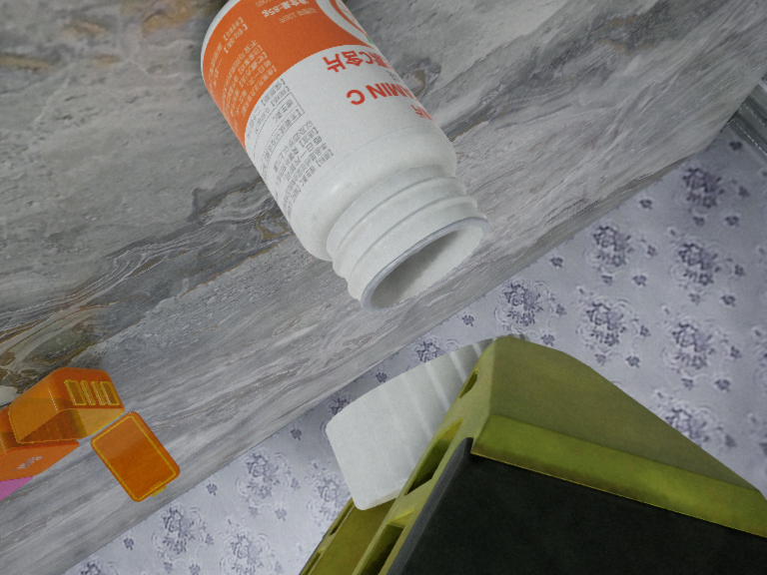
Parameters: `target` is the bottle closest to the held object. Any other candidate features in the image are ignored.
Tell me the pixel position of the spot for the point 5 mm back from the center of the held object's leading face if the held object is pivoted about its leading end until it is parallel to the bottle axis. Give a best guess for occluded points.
(442, 409)
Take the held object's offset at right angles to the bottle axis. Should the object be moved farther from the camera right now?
Yes
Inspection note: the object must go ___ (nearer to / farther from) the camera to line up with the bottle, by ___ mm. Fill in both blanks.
Farther from, 19 mm
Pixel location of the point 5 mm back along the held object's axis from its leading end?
(439, 411)
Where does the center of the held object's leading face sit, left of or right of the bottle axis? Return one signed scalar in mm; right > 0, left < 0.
-13
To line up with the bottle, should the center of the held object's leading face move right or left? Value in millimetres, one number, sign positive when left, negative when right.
-13
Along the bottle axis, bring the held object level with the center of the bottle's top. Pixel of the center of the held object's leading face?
(361, 282)
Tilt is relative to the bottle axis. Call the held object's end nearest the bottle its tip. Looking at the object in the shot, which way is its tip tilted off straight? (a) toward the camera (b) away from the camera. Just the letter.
b
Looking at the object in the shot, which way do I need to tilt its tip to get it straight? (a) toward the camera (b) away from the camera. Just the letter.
a
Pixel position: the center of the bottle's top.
(427, 269)
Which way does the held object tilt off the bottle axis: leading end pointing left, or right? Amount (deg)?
7° right
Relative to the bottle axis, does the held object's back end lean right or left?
left
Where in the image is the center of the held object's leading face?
(428, 386)
